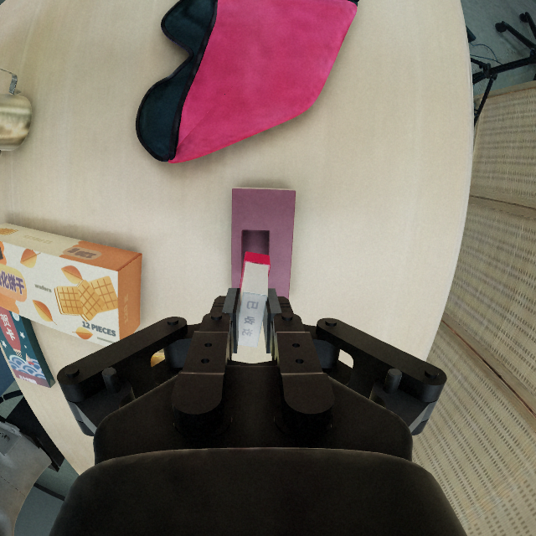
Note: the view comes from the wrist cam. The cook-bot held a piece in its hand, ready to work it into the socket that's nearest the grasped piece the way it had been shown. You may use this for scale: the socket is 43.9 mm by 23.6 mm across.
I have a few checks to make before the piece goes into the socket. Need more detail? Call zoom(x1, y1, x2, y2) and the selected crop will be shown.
zoom(160, 170, 330, 340)
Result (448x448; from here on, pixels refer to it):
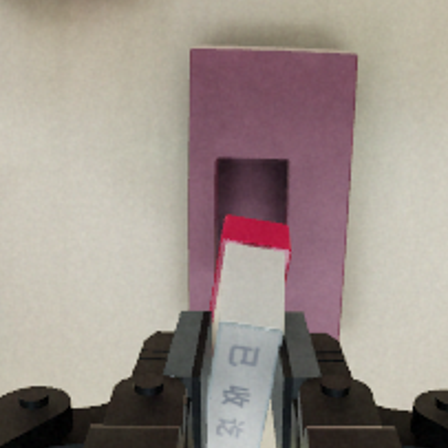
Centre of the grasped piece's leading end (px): (246, 283)
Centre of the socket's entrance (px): (250, 225)
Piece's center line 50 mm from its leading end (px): (240, 364)
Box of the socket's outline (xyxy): [213, 157, 290, 289]
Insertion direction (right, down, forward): [-0.03, -0.33, 0.94]
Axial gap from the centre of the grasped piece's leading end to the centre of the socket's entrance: 33.3 mm
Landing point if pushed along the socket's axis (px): (248, 246)

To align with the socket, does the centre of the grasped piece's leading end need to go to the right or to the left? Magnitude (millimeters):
Right, 0.4 mm

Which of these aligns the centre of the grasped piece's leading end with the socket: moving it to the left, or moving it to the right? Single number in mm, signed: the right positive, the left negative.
0.4

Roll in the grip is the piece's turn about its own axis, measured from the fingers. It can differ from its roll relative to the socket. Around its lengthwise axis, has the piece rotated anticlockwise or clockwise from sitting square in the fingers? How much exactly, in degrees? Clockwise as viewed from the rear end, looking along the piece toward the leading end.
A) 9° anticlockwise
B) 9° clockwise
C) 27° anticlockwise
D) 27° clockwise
B

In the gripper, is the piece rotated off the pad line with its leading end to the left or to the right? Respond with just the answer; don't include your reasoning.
Right

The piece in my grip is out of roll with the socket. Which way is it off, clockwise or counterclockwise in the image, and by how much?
Clockwise, by 8°.

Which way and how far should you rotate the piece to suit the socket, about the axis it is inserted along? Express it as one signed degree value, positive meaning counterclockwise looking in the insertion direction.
+8°

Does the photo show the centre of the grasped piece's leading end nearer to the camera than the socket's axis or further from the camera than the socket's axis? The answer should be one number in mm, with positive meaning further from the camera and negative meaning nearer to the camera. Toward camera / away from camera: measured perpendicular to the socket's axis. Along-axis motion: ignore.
7.2
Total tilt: 1°
